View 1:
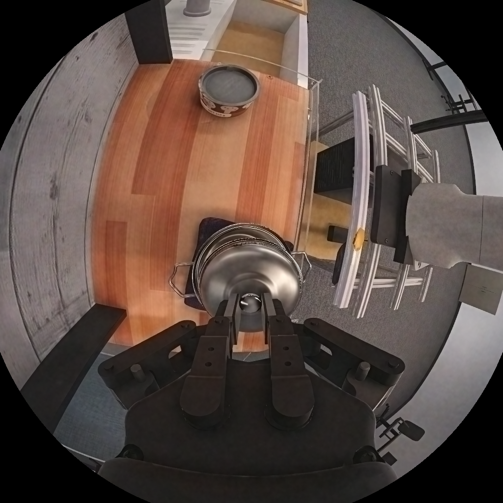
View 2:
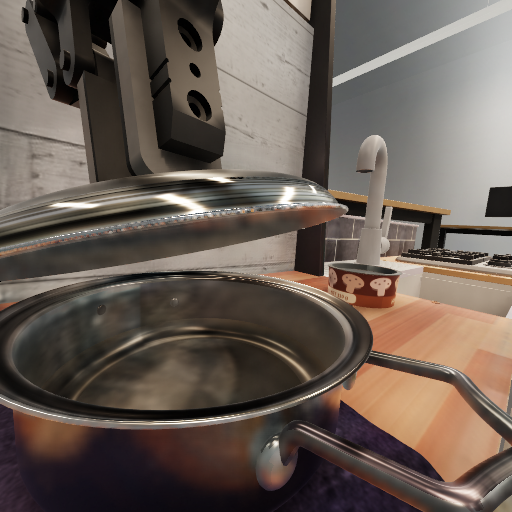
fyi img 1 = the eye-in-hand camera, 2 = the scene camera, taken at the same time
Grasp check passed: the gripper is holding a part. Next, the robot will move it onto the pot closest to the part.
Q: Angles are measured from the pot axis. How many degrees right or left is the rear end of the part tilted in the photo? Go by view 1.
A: 15° left.

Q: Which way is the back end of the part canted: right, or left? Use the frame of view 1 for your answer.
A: It's canted left.

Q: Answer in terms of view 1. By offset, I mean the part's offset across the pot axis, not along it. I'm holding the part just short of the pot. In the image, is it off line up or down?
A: down

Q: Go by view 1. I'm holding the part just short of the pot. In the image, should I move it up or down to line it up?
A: up

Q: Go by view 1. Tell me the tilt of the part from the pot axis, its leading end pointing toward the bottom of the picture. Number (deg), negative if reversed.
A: -5

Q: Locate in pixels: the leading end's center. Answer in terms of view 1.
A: (250, 290)

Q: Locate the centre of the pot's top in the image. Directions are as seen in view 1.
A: (245, 276)

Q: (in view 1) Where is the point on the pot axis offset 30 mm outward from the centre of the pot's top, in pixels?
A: (254, 287)

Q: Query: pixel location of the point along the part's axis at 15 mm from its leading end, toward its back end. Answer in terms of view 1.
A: (250, 299)

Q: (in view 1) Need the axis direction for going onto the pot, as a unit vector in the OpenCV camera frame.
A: [-0.27, -0.17, 0.95]

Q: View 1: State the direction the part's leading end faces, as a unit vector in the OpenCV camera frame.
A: [-0.01, -0.26, 0.96]

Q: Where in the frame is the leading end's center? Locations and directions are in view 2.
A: (183, 248)

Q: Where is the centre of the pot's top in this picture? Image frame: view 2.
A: (202, 305)

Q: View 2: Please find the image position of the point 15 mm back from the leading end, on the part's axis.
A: (173, 197)

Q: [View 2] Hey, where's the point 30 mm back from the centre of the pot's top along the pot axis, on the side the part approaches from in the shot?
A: (205, 210)

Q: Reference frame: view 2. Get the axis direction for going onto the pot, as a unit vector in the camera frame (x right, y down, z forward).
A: [-0.06, 0.99, 0.12]

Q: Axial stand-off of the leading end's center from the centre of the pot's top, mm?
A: 18.4 mm

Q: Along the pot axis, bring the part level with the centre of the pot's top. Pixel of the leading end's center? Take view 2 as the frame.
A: (182, 310)

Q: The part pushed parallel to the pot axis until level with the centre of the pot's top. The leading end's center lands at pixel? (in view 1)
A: (245, 283)
